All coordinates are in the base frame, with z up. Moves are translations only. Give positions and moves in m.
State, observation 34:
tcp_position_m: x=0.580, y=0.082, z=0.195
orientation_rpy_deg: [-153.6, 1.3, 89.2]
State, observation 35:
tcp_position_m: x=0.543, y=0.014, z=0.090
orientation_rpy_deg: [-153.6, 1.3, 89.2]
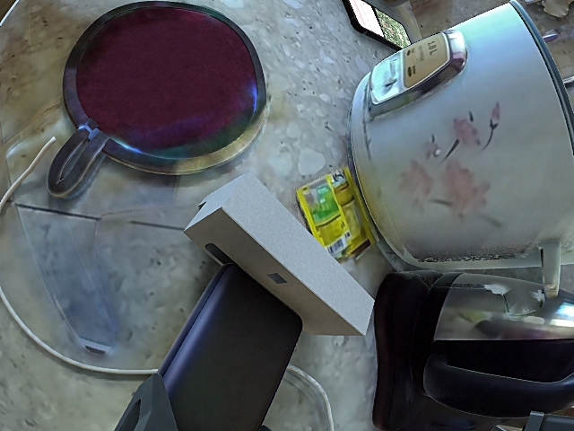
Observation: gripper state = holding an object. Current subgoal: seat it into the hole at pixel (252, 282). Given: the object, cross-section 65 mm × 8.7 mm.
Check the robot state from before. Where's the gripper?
x=0.543, y=0.014, z=0.090
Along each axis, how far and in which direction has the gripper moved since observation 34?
x=-0.037, y=-0.068, z=-0.105
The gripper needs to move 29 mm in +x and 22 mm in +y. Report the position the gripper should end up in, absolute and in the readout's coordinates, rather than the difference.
x=0.572, y=0.036, z=0.090
